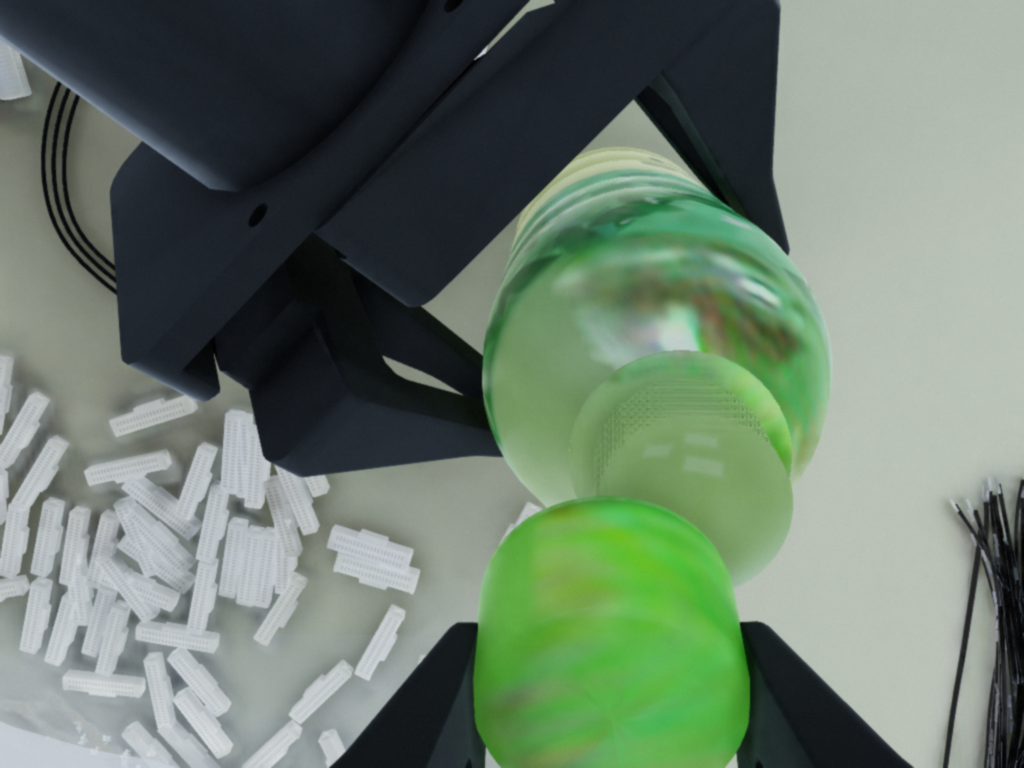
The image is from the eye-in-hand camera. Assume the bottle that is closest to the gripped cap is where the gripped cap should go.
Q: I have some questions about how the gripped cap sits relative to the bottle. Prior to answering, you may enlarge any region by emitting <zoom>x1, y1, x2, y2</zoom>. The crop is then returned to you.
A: <zoom>370, 168, 970, 768</zoom>
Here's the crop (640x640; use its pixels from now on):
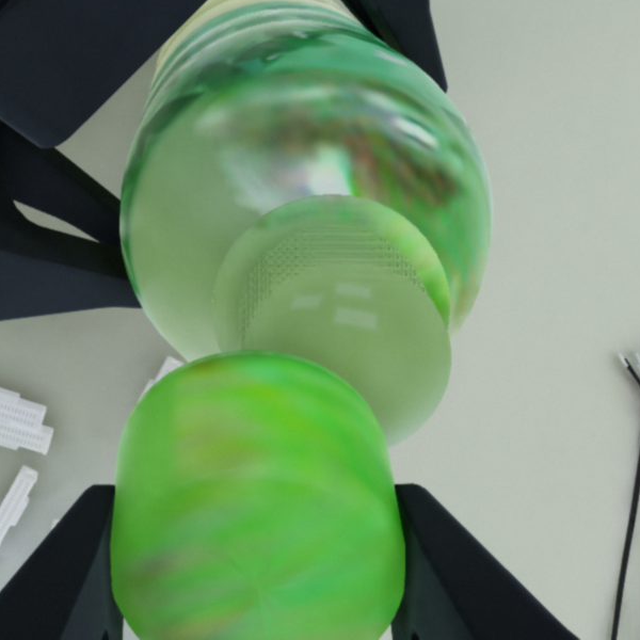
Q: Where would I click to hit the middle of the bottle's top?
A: [346, 363]
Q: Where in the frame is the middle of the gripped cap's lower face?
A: [251, 458]
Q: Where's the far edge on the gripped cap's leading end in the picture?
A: [271, 556]
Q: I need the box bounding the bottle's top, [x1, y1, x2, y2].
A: [242, 264, 451, 457]
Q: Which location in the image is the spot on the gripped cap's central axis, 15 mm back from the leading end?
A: [255, 556]
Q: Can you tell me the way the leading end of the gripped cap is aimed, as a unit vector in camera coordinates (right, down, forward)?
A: [0.05, -0.46, 0.88]
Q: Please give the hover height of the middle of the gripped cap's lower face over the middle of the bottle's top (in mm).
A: 7.2 mm
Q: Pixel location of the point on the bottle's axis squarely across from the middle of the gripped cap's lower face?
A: [353, 389]
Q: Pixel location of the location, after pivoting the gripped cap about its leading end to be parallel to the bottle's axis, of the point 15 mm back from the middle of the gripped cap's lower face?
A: [255, 531]
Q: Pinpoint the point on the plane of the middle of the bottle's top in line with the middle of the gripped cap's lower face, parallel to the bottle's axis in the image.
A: [249, 429]
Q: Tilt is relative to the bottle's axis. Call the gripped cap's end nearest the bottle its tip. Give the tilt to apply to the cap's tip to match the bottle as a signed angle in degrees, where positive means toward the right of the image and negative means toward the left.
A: -2°
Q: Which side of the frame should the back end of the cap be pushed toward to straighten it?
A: Right
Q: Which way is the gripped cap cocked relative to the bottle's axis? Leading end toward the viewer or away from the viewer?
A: Toward
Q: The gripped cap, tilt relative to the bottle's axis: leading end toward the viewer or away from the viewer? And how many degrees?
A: Toward, 11°
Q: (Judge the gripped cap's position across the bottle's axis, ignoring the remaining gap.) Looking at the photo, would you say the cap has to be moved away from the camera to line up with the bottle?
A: No
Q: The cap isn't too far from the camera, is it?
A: Yes, it is.
